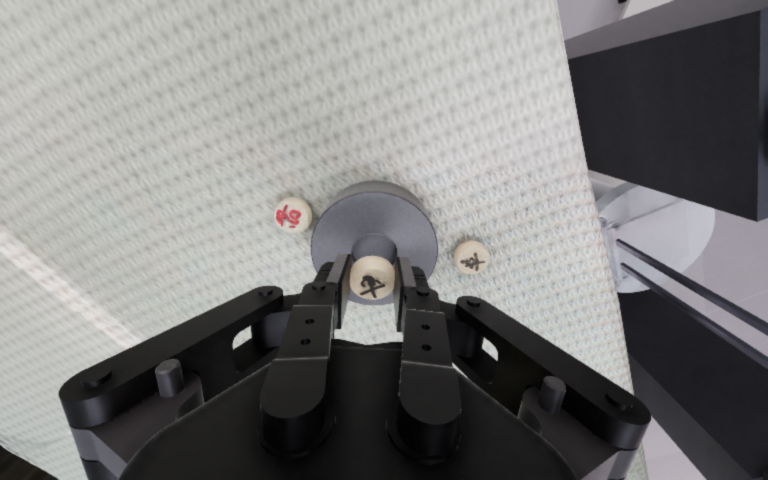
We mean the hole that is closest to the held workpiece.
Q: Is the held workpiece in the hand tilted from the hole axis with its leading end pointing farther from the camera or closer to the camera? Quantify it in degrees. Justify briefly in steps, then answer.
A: Leading end at [372, 271]
10 mm back along its center line: [372, 284]
If it were straight, that would be at [372, 281]
The difference has a component of 3.5 px farther from the camera
At about 1.63 px/mm, that's 3.5 / 1.63 = 2.1 mm
Its tail end leans asin(2.1 / 10) = 12° that way, so its leading end points closer to the camera
Answer: closer, 12°
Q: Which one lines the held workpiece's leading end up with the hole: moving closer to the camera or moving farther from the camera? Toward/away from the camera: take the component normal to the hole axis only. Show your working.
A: Leading end at [372, 271], hole at [374, 253]
Gap along the axis ≈ 30.3 mm
Pushed straight in, it lands at [374, 247]
Its miss has a component of 6.4 px closer to the camera
Scale that way ≈ 1.39 px/mm
Offset = 6.4 / 1.39 = 4.6 mm
Answer: farther
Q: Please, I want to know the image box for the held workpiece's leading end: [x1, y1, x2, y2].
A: [351, 254, 394, 286]
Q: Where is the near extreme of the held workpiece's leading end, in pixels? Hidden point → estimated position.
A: [374, 254]
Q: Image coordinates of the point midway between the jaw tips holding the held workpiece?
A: [372, 277]
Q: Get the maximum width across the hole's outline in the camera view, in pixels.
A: 46 px
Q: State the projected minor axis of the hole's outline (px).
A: 41 px
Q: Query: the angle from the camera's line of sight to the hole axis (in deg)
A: 27°
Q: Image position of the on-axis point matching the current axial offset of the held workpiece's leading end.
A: [372, 278]
